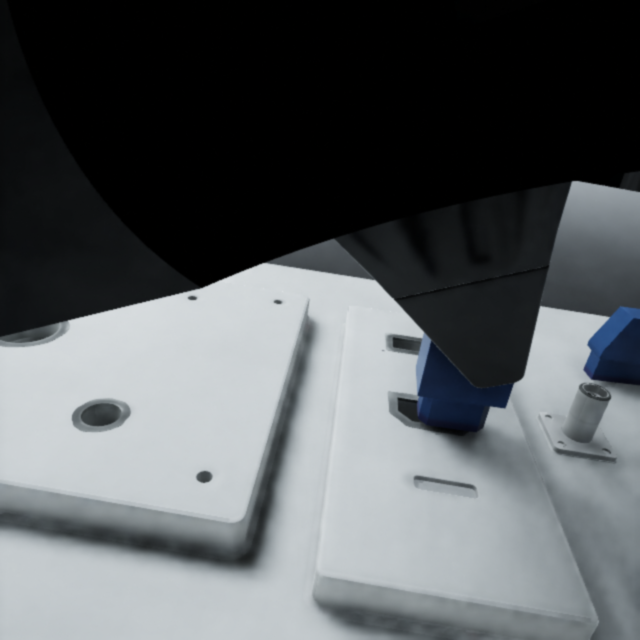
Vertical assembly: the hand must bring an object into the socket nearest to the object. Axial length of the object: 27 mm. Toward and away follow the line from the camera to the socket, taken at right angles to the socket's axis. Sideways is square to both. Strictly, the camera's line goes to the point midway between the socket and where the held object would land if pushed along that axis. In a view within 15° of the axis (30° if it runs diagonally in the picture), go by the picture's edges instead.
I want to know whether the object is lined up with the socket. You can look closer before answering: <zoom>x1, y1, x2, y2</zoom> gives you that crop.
<zoom>370, 320, 580, 530</zoom>
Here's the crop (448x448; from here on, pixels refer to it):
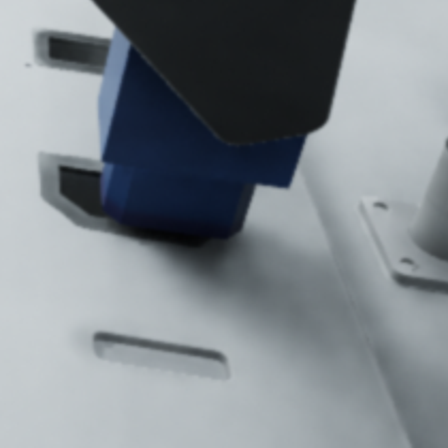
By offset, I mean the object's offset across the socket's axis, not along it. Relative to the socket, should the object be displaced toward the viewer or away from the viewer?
Away from the viewer
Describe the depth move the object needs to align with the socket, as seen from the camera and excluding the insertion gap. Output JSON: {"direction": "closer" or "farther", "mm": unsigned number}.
{"direction": "farther", "mm": 2}
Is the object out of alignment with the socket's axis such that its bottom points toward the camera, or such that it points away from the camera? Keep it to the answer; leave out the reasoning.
away
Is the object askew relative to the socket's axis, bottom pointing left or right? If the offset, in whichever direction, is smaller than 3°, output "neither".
neither
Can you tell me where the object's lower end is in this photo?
(170, 210)
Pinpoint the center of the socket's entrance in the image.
(132, 199)
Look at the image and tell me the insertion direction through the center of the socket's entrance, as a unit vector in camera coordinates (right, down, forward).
[-0.13, 0.89, 0.44]
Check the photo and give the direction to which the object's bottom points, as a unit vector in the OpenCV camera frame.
[-0.09, 0.86, 0.51]
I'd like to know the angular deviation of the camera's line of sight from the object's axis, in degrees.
52
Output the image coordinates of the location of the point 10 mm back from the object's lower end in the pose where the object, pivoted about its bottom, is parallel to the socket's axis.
(190, 142)
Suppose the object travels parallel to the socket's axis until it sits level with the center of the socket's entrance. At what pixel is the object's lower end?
(167, 220)
